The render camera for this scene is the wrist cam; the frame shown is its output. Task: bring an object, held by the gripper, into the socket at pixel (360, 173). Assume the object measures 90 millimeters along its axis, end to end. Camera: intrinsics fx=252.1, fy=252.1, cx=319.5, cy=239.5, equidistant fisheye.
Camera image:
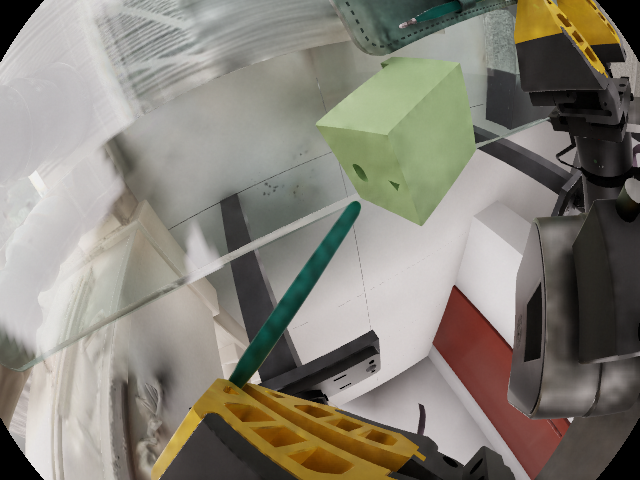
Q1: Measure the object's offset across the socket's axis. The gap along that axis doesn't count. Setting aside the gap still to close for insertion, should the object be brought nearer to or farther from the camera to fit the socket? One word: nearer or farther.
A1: nearer

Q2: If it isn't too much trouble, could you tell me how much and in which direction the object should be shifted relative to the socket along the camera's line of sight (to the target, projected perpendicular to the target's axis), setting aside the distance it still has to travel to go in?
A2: 3 mm toward the camera

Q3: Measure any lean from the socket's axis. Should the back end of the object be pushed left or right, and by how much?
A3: Left, 8°

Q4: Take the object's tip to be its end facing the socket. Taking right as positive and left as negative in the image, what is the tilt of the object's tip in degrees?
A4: -8°

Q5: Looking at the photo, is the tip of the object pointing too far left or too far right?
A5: It's pointing too far left.

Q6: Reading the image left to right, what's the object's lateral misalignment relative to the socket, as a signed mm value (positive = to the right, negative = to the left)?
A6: +6 mm

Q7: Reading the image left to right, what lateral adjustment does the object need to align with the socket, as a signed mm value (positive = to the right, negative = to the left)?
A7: -6 mm

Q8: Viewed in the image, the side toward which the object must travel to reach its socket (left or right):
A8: Left
